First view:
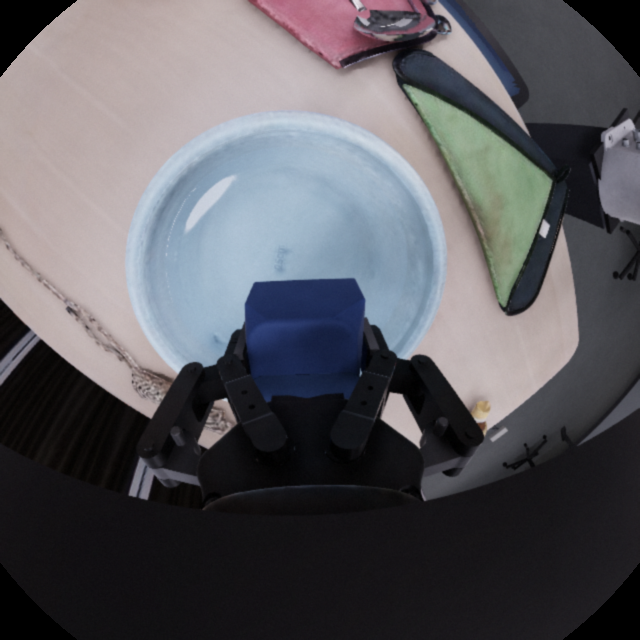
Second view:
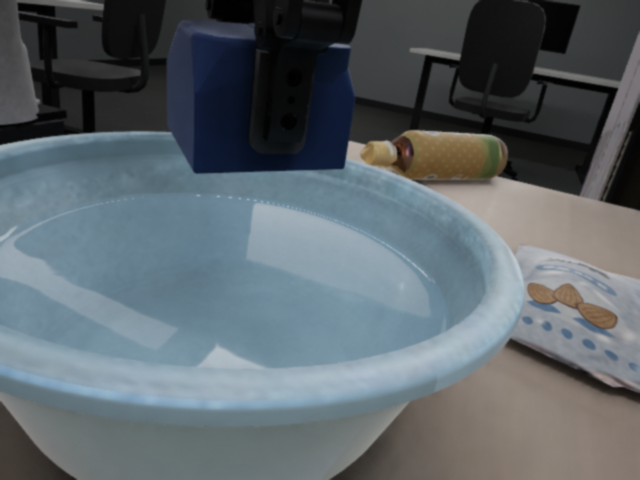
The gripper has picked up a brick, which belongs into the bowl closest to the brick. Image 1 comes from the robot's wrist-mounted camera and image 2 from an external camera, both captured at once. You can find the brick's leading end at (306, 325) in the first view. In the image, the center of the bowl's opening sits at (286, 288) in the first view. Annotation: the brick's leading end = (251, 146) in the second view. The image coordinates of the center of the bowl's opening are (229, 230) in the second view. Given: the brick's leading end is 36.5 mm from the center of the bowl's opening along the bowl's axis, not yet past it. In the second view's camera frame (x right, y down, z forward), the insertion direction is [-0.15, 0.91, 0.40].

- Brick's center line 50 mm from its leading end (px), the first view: (307, 372)
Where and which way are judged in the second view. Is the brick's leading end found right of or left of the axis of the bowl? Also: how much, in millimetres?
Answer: Right, 6.7 mm
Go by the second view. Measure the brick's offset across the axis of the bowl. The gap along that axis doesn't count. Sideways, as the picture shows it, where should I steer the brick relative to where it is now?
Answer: Further left
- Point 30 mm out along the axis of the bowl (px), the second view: (234, 167)
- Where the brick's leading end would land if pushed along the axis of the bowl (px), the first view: (303, 300)
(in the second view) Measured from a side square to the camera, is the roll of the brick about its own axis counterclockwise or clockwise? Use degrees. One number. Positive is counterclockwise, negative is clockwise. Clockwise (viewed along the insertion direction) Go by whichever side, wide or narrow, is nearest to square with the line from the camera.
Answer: 18
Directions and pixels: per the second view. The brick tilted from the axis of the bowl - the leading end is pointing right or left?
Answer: Right
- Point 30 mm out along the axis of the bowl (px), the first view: (286, 307)
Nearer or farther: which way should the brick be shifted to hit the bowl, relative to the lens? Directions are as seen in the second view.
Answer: Nearer
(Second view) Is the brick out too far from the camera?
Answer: Yes
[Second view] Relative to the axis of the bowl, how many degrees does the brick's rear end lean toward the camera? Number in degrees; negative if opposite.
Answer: 4
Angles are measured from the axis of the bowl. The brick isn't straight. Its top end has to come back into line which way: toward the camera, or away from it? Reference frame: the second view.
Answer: away
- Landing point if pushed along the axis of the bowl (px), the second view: (244, 219)
